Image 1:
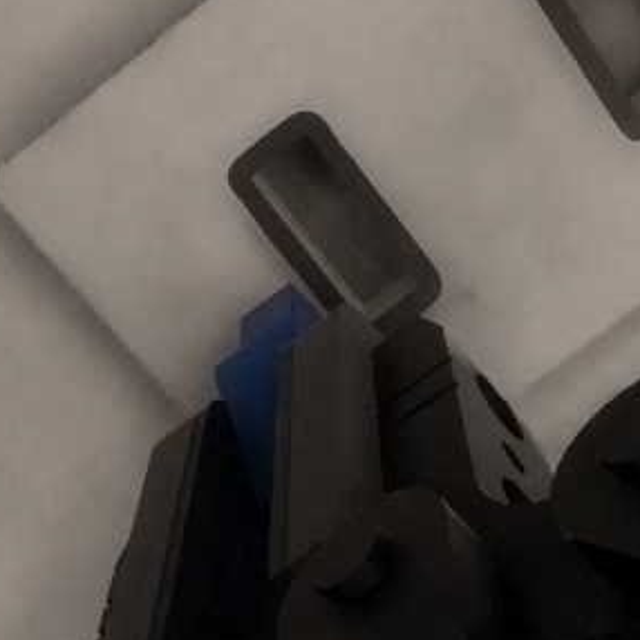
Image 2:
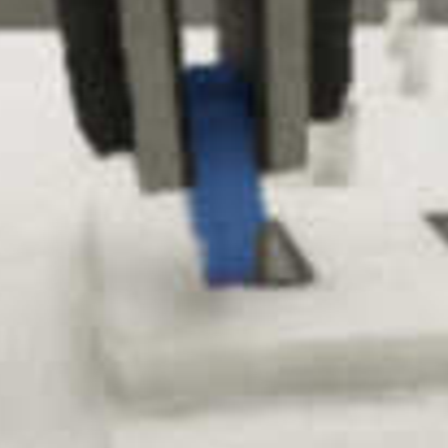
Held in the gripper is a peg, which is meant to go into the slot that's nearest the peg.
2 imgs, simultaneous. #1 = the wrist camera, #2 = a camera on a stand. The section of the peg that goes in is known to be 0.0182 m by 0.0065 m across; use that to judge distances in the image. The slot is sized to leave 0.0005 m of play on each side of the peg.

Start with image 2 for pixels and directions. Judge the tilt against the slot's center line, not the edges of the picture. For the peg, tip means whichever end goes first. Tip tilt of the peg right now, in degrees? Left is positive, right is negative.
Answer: -4°
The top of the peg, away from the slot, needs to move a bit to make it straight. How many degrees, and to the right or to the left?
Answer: 4° to the right
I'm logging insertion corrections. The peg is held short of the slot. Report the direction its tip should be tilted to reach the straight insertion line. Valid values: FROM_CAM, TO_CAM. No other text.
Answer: TO_CAM
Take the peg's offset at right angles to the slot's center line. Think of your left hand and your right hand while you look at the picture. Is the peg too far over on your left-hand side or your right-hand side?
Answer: It's too far over on the left-hand side.
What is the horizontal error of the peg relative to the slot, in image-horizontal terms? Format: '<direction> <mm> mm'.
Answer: left 6.5 mm
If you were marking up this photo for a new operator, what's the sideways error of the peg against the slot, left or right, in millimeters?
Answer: Left, 6.5 mm
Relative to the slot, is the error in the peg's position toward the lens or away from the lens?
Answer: Toward the lens
